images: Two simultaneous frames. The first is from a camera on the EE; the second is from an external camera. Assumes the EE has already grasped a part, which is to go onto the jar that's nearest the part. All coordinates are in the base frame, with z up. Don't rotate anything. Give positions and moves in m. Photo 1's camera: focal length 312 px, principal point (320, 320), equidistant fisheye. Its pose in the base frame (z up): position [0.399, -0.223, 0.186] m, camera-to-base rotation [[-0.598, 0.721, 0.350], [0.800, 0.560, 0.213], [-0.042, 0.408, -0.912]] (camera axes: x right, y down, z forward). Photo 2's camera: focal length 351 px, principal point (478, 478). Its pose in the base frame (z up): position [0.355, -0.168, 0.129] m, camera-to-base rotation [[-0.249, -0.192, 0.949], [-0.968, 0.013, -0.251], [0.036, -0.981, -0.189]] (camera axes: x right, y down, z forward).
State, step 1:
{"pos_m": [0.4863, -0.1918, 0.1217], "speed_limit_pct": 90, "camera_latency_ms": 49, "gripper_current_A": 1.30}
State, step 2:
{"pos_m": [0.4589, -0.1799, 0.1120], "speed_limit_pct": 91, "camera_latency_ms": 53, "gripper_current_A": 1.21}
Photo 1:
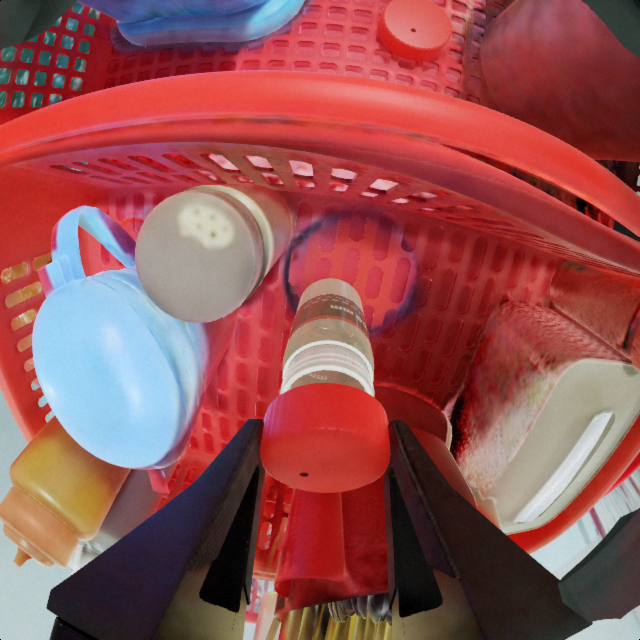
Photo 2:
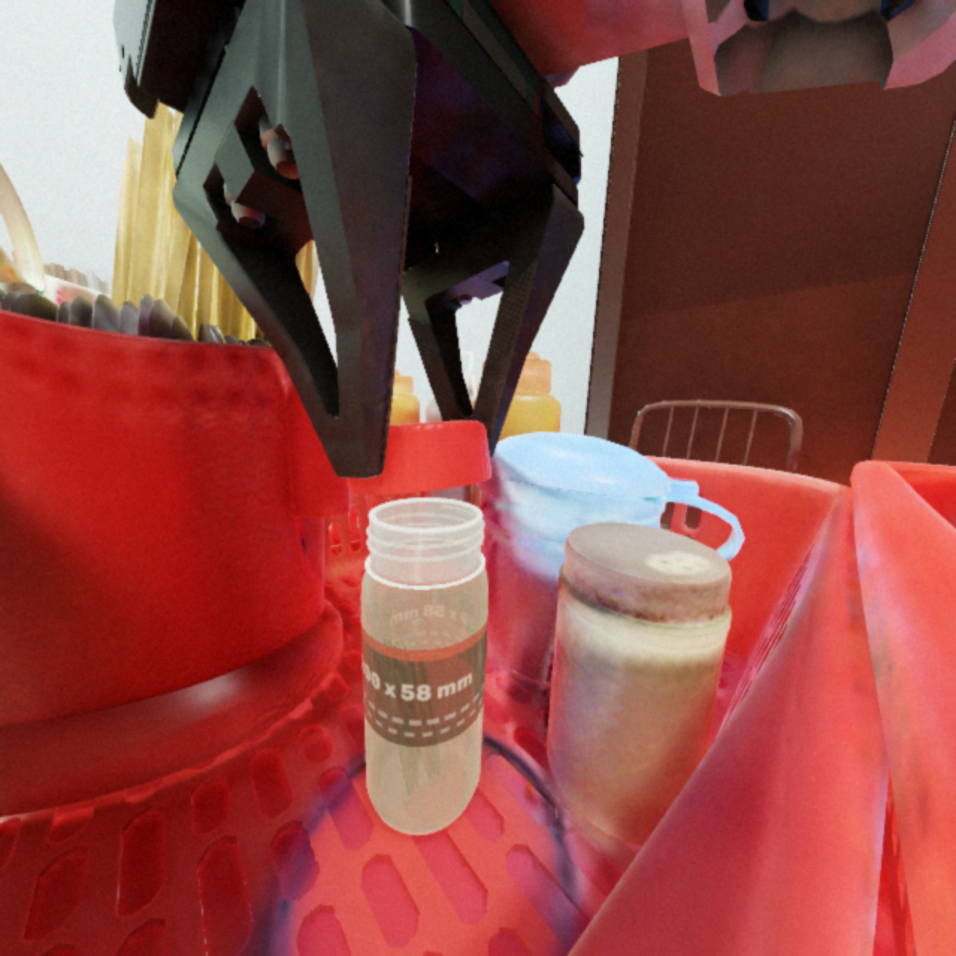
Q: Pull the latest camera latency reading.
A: 53 ms
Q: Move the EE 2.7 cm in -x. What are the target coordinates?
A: [0.4319, -0.1799, 0.1120]
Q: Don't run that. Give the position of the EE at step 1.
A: [0.4863, -0.1918, 0.1217]
